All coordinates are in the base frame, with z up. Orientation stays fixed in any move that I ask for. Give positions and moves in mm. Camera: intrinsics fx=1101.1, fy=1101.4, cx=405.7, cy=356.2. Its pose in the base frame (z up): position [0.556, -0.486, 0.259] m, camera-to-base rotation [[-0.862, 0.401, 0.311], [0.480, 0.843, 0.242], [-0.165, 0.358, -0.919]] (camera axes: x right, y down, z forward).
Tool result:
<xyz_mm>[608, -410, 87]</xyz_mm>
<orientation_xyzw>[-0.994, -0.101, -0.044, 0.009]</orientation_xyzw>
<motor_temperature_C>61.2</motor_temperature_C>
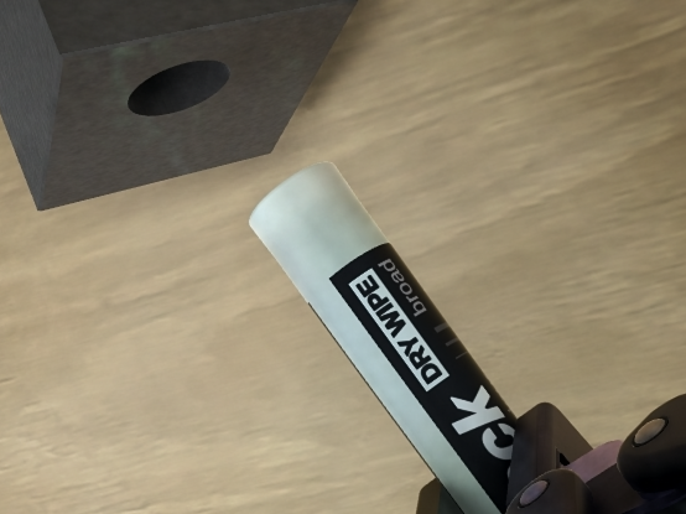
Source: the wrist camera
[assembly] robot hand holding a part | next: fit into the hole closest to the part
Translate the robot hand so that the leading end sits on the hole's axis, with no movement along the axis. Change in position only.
[12, 0, 1]
